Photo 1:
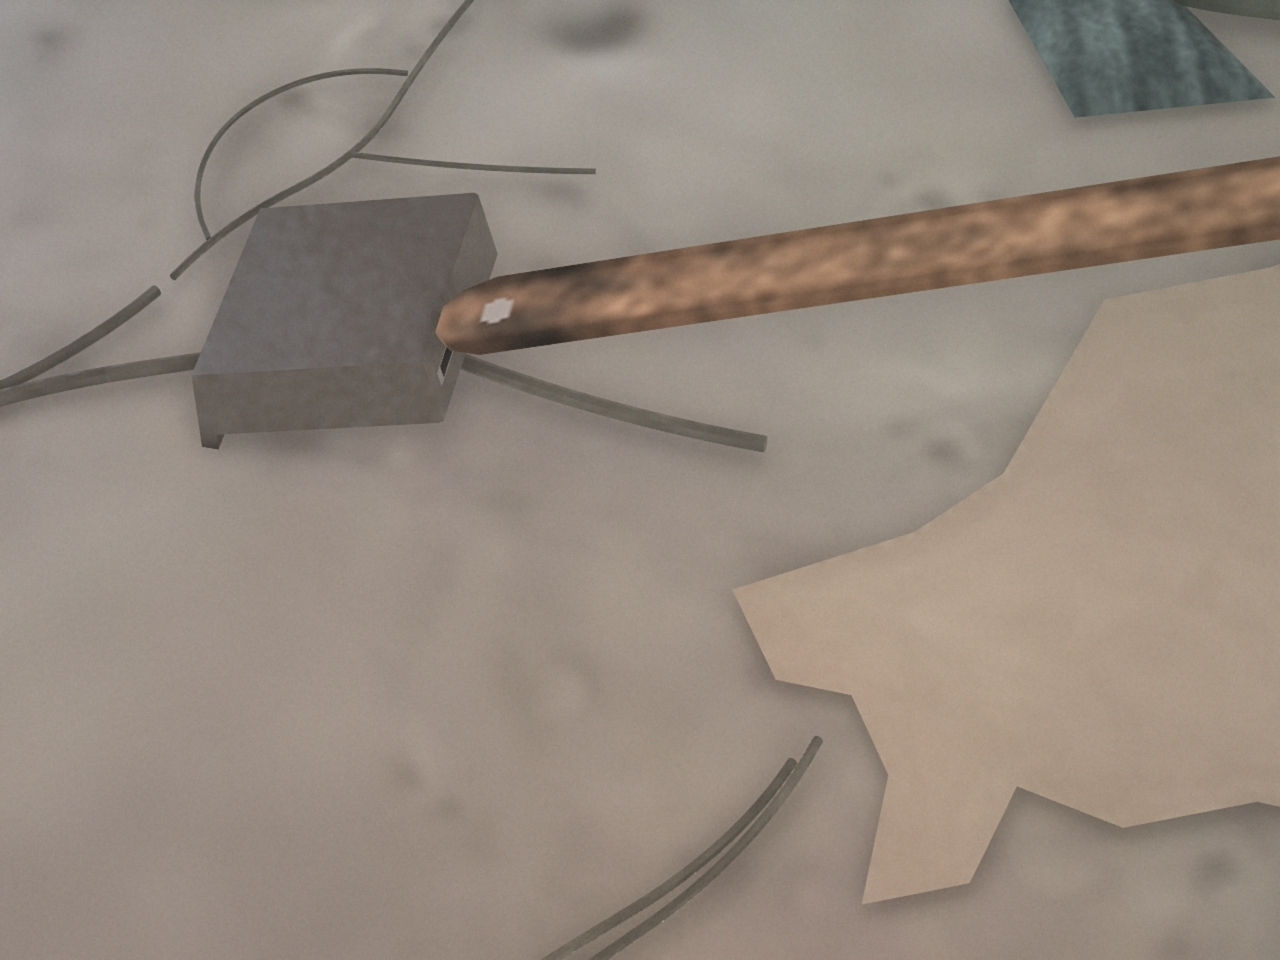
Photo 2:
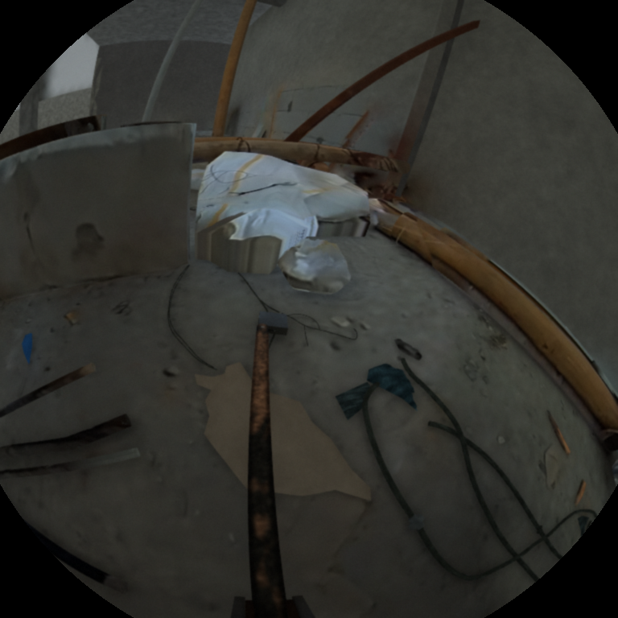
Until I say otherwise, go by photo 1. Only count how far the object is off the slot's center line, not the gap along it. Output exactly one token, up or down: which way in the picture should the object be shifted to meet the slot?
down

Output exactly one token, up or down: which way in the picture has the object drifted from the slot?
up

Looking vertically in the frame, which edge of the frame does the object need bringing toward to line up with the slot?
The bottom edge

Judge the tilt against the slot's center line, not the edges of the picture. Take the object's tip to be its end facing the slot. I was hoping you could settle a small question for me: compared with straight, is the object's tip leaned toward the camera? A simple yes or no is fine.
No

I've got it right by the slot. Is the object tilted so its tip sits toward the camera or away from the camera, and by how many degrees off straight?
Tip away from the camera, 4.7°

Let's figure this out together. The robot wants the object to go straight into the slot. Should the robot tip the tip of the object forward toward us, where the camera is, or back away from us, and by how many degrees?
Forward toward us, 4.7 degrees.

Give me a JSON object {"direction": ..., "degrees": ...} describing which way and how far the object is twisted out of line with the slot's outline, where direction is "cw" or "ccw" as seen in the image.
{"direction": "ccw", "degrees": 2.5}

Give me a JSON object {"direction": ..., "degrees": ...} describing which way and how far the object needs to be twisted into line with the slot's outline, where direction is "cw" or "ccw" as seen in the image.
{"direction": "cw", "degrees": 2.5}

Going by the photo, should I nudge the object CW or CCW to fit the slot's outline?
Nudge it 2.5° CW.

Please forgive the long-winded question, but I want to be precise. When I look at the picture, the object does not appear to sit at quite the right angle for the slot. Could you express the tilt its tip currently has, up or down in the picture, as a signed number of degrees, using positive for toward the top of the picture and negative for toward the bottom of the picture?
-4.5°

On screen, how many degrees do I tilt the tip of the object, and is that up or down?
4.5°, up

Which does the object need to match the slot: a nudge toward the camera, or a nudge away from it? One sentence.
It needs a nudge away from the camera.

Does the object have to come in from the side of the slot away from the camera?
No
